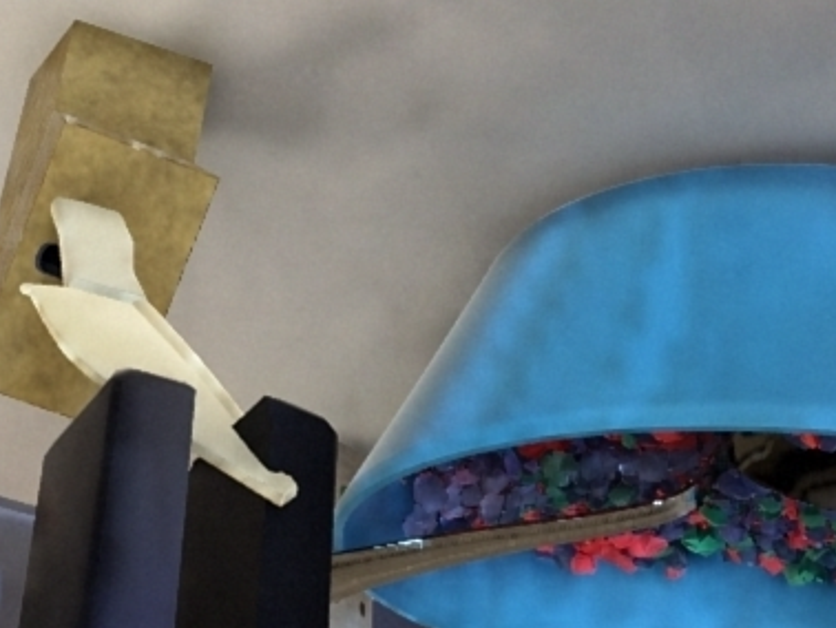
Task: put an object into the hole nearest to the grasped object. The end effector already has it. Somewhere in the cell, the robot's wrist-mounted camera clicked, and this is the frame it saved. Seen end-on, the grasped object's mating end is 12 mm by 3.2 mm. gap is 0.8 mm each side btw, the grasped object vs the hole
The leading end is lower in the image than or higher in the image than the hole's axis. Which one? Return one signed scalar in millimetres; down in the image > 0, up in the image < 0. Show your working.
Leading end at (85, 211), hole at (79, 269)
Gap along the axis ≈ 2.1 mm
Pushed straight in, it lands at (84, 210)
Its miss has a component of 59.1 px up in the image
Scale that way ≈ 5.97 px/mm
Offset = 59.1 / 5.97 = 9.9 mm
Final answer: -9.9

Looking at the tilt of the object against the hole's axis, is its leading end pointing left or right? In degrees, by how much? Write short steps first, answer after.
Leading end at (85, 211)
50 mm back along its center line: (113, 262)
If it were straight, that would be at (117, 255)
The difference has a component of 4.5 px left
At about 7.46 px/mm, that's 4.5 / 7.46 = 0.6 mm
Its tail end leans asin(0.6 / 50) = 1° that way, so its leading end points right
Final answer: 1° right

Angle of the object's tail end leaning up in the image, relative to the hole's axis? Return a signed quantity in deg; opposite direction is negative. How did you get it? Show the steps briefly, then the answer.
Leading end at (85, 211)
50 mm back along its center line: (113, 262)
If it were straight, that would be at (117, 255)
The difference has a component of 6.4 px down in the image
At about 7.41 px/mm, that's 6.4 / 7.41 = 0.9 mm
Its tail end leans asin(0.9 / 50) = 1° that way, so its leading end points up in the image
Final answer: -1

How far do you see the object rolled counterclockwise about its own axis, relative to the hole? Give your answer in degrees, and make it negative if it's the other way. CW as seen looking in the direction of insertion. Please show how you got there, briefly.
Across its leading end, its midline runs from (55, 204) to (114, 219)
Matched to the hole, that would run from (56, 201) to (113, 222)
So it's rolled about 6° counterclockwise
Final answer: 6
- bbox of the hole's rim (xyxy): [40, 245, 118, 293]
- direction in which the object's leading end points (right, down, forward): [-0.12, -0.17, 0.98]
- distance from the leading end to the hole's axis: 9.9 mm
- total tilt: 1°
